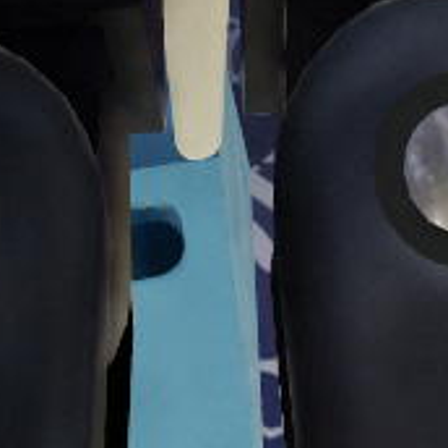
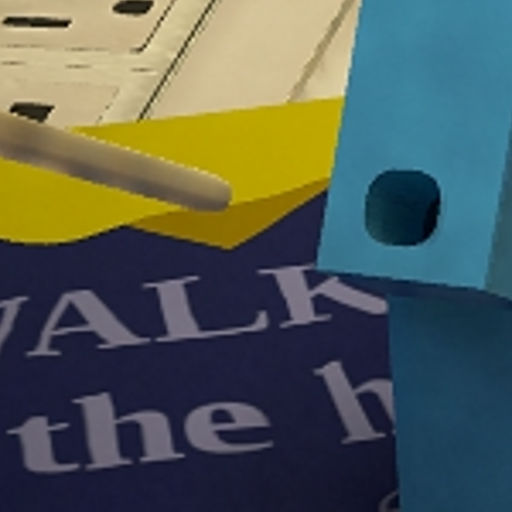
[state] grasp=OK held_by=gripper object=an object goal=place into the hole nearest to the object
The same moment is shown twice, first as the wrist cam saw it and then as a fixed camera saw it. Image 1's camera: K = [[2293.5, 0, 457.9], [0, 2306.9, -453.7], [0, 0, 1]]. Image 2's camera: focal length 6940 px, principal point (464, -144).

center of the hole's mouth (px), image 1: (142, 240)
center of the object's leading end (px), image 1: (198, 143)
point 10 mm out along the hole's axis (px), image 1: (139, 223)
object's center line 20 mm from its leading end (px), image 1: (196, 90)
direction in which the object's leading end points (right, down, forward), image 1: [-0.09, 0.46, 0.88]
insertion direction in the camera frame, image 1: [-0.09, 0.43, 0.90]
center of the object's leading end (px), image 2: (218, 196)
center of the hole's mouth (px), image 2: (402, 207)
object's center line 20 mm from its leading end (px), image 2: (117, 167)
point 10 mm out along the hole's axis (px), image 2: (357, 191)
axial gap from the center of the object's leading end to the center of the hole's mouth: 26 mm
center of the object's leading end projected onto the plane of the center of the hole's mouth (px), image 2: (339, 238)
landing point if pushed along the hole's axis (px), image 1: (201, 192)
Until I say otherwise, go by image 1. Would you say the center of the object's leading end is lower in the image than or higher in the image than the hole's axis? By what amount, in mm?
5 mm higher
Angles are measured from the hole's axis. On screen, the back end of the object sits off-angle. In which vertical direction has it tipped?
Up
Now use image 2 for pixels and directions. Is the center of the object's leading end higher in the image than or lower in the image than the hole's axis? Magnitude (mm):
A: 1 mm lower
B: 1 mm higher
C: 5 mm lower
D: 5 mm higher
C
